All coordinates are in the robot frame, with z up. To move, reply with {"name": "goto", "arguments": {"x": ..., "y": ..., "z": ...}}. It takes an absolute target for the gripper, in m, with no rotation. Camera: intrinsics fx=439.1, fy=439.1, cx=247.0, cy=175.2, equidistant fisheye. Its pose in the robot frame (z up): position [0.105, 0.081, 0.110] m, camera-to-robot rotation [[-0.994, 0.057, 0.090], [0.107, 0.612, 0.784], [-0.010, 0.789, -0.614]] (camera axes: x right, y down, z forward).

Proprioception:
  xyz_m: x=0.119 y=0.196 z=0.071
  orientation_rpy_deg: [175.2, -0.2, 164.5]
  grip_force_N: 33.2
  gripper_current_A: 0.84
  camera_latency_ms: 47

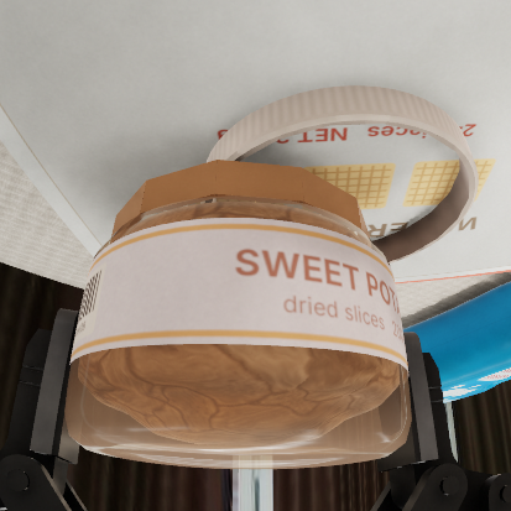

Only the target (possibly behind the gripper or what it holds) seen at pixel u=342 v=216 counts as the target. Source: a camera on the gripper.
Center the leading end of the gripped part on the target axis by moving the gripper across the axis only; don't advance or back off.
{"name": "goto", "arguments": {"x": 0.089, "y": 0.191, "z": 0.071}}
